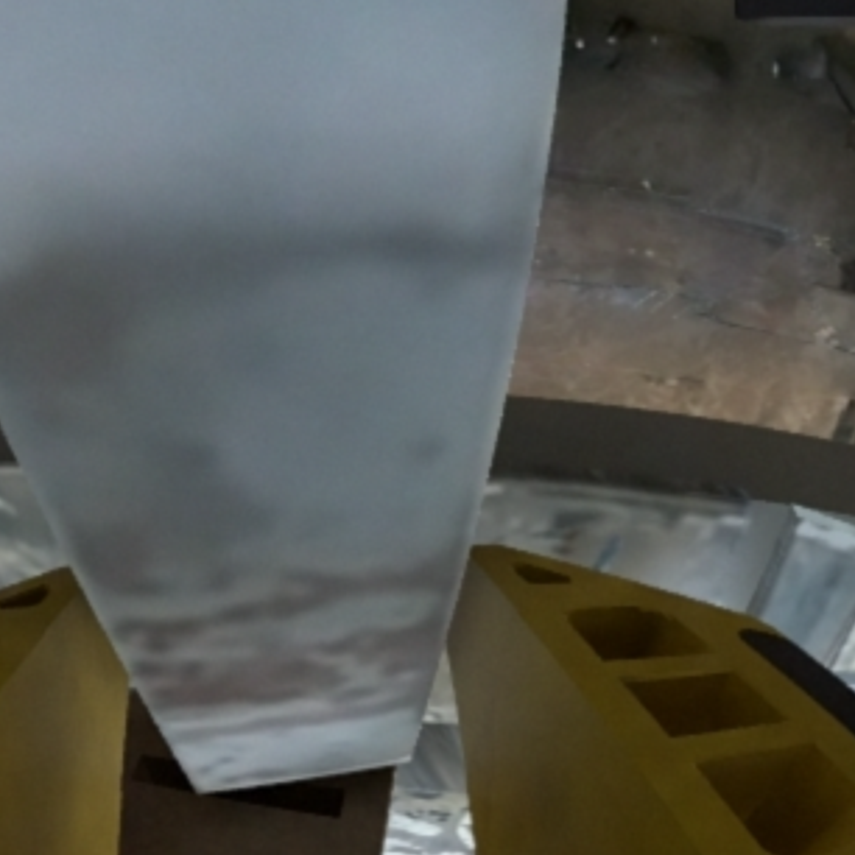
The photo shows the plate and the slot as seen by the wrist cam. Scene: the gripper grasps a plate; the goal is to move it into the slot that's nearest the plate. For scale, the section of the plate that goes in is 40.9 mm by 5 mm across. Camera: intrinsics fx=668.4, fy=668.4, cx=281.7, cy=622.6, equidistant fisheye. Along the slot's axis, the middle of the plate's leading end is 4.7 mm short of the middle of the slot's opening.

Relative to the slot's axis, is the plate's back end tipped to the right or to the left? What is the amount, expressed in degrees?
1° left
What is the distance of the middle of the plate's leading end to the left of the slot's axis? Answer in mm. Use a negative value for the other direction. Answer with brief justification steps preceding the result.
Leading end at (302, 767), slot at (235, 786)
Gap along the axis ≈ 4.7 mm
Pushed straight in, it lands at (304, 780)
Its miss has a component of 68.6 px to the right
Scale that way ≈ 5.17 px/mm
Offset = 68.6 / 5.17 = 13.3 mm
So: -13.3
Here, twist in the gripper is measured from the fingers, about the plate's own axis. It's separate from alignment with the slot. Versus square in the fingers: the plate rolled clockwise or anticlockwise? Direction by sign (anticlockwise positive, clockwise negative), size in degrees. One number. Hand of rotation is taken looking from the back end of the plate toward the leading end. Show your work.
Across its leading end, its midline runs from (196, 783) to (408, 750)
Square in the fingers, that would run from (196, 771) to (409, 761)
So it's rolled about 7° anticlockwise
So: 7
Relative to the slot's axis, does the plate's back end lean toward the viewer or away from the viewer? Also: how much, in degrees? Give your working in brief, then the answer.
Leading end at (302, 767)
50 mm back along its center line: (286, 622)
If it were straight, that would be at (284, 571)
The difference has a component of 47.0 px toward the viewer
At about 5.63 px/mm, that's 47.0 / 5.63 = 8.3 mm
Its back end leans asin(8.3 / 50) = 10° that way, so its leading end points away from the viewer
So: 10° toward
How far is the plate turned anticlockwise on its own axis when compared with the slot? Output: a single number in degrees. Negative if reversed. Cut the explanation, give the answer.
20
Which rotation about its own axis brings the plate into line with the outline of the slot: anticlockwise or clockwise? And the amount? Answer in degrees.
20° clockwise
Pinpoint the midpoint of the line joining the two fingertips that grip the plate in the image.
(283, 588)
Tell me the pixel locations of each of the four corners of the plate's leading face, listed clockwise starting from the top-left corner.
(195, 770), (405, 738), (410, 762), (197, 795)
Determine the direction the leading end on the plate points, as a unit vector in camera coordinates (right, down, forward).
[0.07, 0.54, 0.84]
